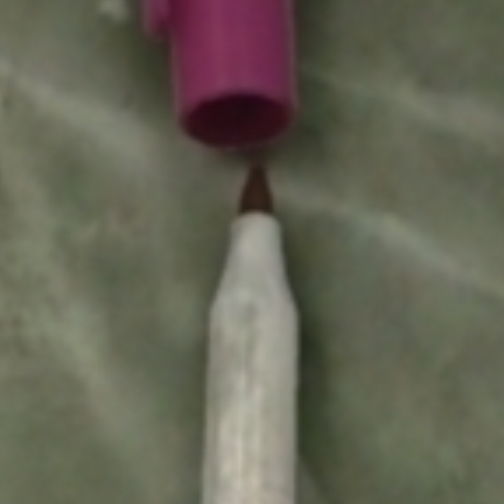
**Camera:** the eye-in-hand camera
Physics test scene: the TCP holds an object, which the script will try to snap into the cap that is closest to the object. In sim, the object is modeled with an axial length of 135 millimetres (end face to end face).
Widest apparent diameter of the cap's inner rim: 102 px
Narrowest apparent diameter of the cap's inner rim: 51 px

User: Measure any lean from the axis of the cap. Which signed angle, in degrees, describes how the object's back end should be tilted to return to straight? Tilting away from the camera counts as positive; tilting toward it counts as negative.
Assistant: +6.7°
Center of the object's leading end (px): [257, 166]
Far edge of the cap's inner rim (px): [238, 145]

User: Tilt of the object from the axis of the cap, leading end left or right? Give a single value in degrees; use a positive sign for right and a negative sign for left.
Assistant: +5.1

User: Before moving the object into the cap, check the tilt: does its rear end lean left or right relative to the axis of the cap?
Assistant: Left
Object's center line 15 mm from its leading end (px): [253, 326]
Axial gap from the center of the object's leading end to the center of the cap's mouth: 3 mm
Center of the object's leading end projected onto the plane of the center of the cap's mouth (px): [255, 128]

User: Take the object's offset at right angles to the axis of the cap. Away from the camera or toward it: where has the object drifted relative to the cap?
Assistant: Away from it

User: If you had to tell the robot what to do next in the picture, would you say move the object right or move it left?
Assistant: I'd say move it left.
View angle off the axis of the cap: 64.3°
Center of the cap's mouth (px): [237, 120]
